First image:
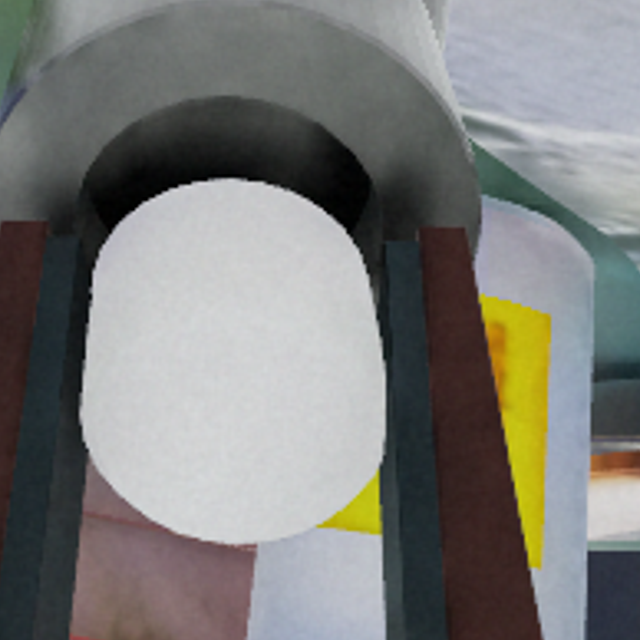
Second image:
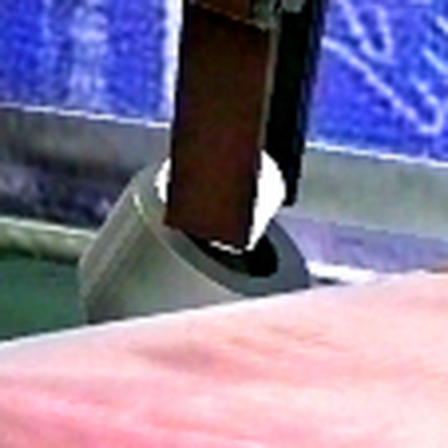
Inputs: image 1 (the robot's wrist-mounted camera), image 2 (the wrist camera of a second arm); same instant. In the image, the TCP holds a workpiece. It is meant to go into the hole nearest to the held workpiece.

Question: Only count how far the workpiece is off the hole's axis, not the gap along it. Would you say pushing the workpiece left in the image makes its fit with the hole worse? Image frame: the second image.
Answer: Yes
